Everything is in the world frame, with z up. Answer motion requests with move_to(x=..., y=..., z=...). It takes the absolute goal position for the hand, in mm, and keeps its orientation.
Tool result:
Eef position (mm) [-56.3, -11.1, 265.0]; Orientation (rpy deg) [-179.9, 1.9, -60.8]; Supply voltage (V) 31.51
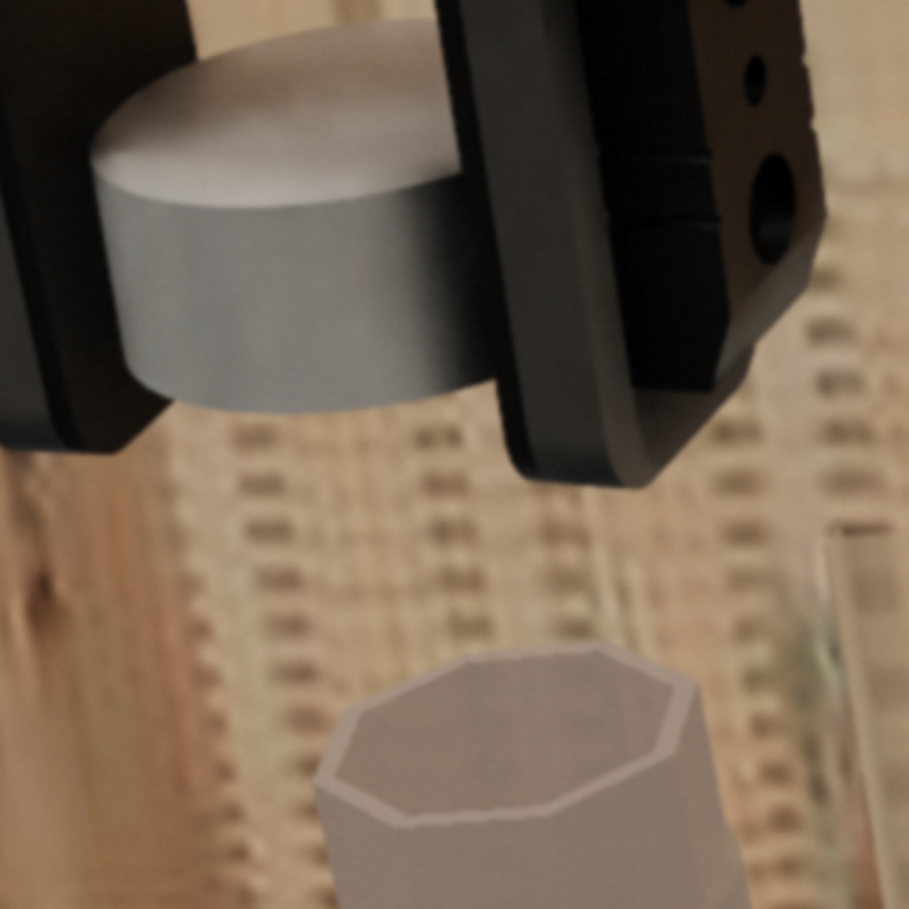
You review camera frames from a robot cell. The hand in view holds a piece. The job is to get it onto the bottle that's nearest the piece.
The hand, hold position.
move_to(x=-56.3, y=-11.1, z=265.0)

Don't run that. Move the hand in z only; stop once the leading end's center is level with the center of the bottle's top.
move_to(x=-56.3, y=-11.1, z=235.2)
